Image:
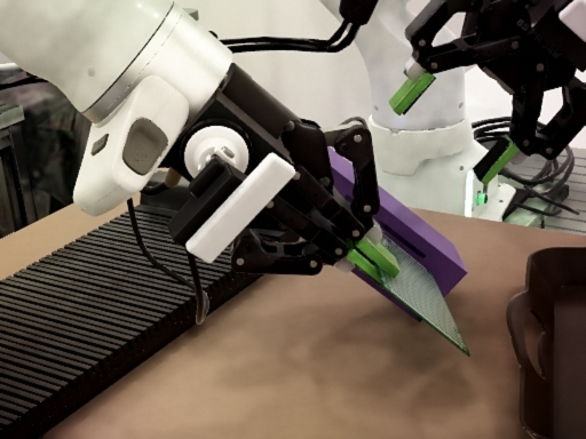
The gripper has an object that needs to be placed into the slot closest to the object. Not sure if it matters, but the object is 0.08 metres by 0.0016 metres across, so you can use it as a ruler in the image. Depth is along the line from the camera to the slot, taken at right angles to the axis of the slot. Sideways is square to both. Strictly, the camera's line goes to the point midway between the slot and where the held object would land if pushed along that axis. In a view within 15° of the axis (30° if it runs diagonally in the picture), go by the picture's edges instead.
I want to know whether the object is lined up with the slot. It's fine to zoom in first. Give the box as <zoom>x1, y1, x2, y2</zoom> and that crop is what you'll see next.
<zoom>290, 170, 470, 350</zoom>
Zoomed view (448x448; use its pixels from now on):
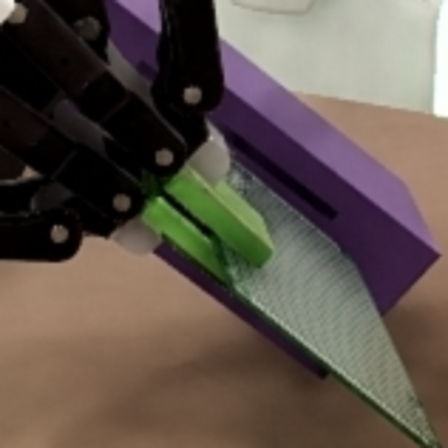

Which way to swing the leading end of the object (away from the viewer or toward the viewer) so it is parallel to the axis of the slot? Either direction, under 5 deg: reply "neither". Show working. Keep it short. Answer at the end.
If it were straight, the object would be seen about 26° from end-on
It's seen about 27° from end-on
Its back end leans 27 - 26 = 1° away from the viewer, so its leading end points toward the viewer
Answer: neither

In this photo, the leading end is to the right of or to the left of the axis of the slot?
right

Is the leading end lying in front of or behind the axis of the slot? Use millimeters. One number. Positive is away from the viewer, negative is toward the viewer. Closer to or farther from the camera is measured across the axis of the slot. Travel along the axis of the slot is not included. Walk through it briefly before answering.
Leading end at (258, 182), slot at (237, 141)
Gap along the axis ≈ 25.3 mm
Pushed straight in, it lands at (246, 148)
Its miss has a component of 9.7 px away from the viewer
Scale that way ≈ 2.97 px/mm
Offset = 9.7 / 2.97 = 3.3 mm
Answer: 3.3

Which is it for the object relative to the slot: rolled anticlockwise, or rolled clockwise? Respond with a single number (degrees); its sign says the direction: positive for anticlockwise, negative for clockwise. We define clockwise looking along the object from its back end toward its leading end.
-2

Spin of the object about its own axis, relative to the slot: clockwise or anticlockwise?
clockwise

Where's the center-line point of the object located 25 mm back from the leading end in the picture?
(273, 218)

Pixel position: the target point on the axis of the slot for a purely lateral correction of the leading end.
(250, 174)

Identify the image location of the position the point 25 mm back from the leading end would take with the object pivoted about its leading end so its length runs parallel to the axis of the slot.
(272, 217)

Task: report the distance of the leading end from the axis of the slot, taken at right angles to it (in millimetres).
3.6
